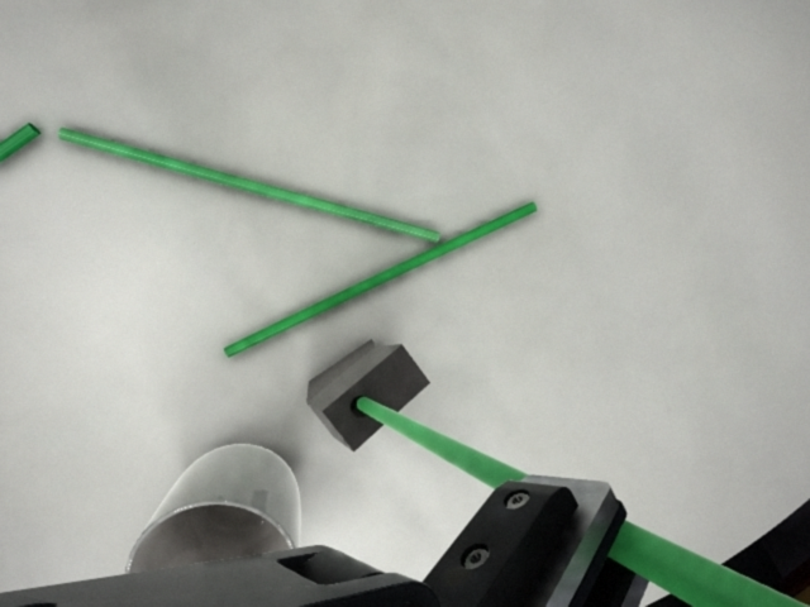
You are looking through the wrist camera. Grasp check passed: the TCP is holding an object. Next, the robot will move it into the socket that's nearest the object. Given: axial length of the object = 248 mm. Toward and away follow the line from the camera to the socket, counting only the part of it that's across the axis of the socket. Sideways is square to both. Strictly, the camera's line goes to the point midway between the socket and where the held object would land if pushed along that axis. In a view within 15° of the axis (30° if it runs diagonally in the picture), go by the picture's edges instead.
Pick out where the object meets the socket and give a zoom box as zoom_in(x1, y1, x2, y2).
zoom_in(310, 380, 440, 510)
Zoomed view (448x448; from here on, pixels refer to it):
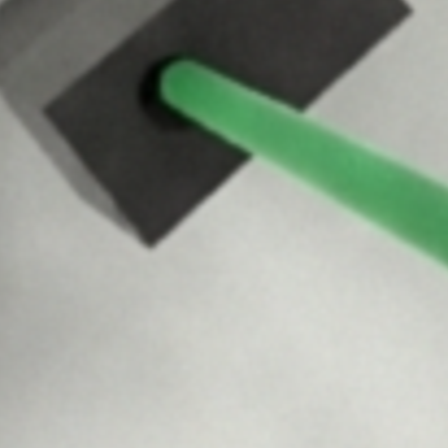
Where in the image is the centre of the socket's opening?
[175, 93]
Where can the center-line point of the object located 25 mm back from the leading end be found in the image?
[231, 109]
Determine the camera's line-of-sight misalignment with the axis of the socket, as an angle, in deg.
16
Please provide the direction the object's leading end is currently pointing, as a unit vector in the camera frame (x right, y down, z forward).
[-0.37, 0.06, 0.93]
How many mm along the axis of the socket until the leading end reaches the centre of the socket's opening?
Can't tell exactly from this far: roughly 0 to 7 mm. A closer look would help.
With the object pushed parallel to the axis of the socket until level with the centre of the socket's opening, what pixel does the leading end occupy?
[179, 83]
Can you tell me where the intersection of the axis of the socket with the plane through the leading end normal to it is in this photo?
[180, 95]
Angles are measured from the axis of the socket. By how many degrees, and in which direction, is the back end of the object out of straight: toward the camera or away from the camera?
2°, away from the camera
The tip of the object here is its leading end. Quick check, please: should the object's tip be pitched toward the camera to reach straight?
No
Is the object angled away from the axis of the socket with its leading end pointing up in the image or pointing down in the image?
Up
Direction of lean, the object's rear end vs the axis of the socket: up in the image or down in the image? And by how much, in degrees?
3 degrees down
